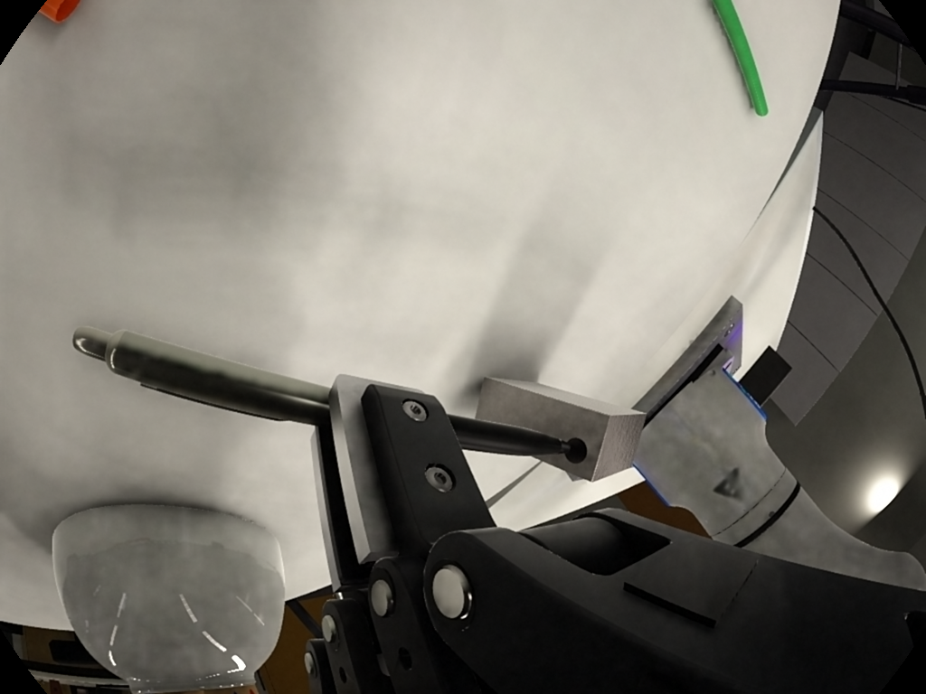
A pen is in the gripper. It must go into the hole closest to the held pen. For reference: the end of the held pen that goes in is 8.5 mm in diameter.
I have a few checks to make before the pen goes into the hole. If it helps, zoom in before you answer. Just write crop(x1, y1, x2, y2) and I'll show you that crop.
crop(500, 380, 620, 500)
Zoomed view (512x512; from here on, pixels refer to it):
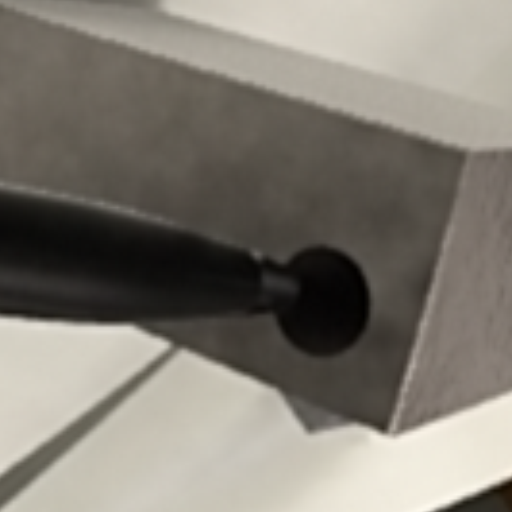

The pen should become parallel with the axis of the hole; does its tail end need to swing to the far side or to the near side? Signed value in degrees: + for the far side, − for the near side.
-7

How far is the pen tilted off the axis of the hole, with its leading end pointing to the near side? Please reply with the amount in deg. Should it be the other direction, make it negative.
7

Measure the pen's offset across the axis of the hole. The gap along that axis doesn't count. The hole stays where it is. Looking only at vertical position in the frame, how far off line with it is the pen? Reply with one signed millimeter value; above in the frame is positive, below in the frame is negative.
+2 mm

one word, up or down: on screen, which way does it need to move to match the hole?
down

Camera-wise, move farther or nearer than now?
Farther

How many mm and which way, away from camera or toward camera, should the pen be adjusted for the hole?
3 mm away from the camera.

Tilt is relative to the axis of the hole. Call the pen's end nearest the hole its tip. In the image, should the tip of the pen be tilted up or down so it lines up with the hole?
up

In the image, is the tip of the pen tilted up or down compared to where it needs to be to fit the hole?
down
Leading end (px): (283,288)
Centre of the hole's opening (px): (321,301)
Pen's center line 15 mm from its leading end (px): (154,272)
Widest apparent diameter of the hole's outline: 112 px
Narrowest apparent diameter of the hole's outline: 97 px
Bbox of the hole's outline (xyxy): [273, 245, 370, 357]
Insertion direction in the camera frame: [0.72, 0.14, 0.68]
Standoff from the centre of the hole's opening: 11 mm
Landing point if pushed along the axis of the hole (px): (350,277)
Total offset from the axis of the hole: 4 mm
